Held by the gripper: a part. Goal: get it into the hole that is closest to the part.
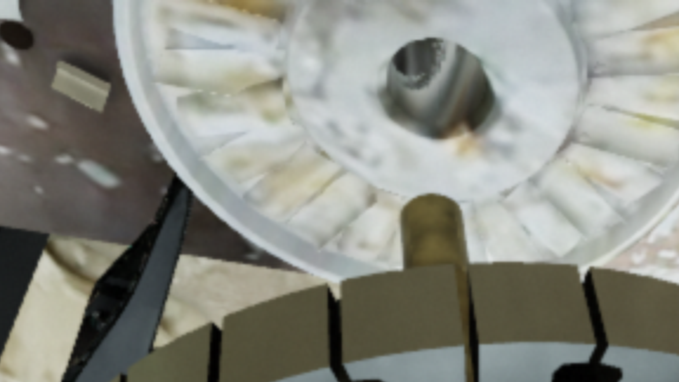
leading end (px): (431, 217)
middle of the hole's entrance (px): (435, 90)
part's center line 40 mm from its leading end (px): (448, 364)
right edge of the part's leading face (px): (462, 218)
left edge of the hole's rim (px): (377, 83)
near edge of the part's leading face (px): (432, 192)
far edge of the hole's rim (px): (432, 137)
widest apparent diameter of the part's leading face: 64 px
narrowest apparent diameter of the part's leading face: 48 px

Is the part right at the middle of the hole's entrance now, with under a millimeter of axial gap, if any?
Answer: no
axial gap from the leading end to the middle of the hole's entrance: 33 mm
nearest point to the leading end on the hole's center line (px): (428, 190)
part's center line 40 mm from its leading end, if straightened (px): (421, 365)
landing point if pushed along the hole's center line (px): (437, 117)

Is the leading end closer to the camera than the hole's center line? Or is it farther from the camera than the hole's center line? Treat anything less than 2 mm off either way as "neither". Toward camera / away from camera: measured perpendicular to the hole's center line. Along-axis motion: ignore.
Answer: farther

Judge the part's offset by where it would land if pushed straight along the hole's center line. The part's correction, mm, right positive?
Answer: -1 mm

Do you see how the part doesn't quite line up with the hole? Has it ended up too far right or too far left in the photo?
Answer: It's ended up too far right.

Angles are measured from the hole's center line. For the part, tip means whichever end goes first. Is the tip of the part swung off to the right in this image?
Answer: No.

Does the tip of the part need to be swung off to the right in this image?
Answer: Yes.
